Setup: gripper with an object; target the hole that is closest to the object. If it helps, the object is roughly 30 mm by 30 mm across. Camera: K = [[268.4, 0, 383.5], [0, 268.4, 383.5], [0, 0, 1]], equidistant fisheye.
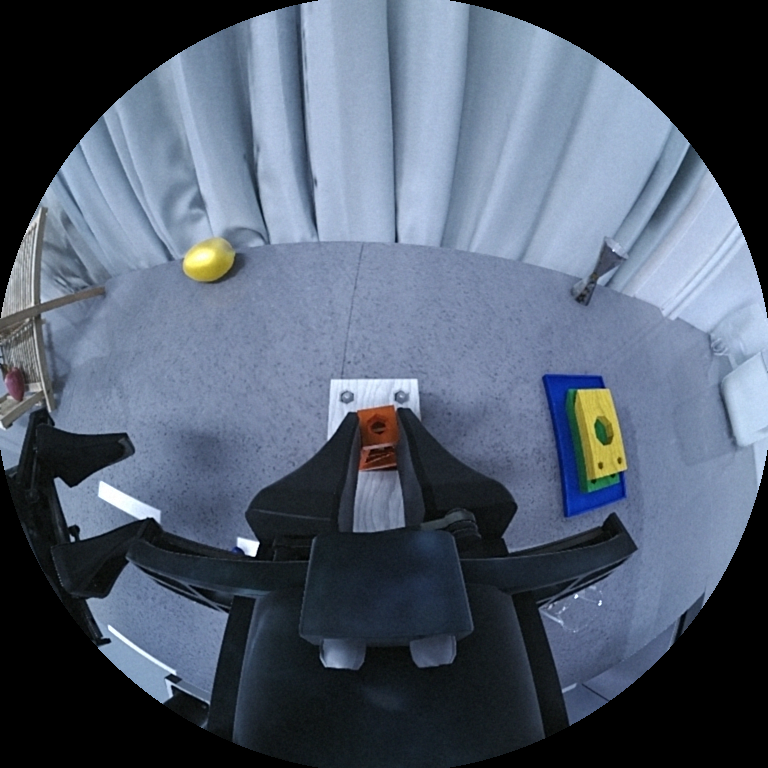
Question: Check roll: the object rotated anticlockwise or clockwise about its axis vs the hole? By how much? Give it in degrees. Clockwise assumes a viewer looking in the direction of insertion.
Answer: anticlockwise, 9°
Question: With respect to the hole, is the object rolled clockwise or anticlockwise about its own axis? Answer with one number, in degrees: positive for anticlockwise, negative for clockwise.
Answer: 9
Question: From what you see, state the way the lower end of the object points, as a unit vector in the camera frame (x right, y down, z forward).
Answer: [-0.03, 0.40, 0.92]
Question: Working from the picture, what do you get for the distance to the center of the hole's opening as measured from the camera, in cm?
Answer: 15.9 cm
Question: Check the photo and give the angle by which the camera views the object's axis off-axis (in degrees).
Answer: 11°
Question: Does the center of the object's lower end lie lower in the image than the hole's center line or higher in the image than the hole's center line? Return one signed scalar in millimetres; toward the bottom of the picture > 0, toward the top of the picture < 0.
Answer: 0
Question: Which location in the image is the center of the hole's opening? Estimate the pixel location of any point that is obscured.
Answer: (374, 443)
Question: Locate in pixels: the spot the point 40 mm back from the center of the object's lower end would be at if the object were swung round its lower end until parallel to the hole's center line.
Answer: (378, 423)
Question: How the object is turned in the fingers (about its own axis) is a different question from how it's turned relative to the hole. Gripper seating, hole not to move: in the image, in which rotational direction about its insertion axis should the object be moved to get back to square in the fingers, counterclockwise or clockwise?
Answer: Clockwise
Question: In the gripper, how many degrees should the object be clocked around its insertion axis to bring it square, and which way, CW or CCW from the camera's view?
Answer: 9° CW
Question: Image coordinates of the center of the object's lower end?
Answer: (378, 442)
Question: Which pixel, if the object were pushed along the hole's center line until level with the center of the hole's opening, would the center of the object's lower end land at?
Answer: (378, 443)
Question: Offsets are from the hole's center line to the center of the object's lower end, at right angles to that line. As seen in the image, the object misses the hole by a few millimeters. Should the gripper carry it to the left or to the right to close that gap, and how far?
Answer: To the left, 2 mm
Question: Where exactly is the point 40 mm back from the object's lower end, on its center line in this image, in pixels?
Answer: (378, 425)
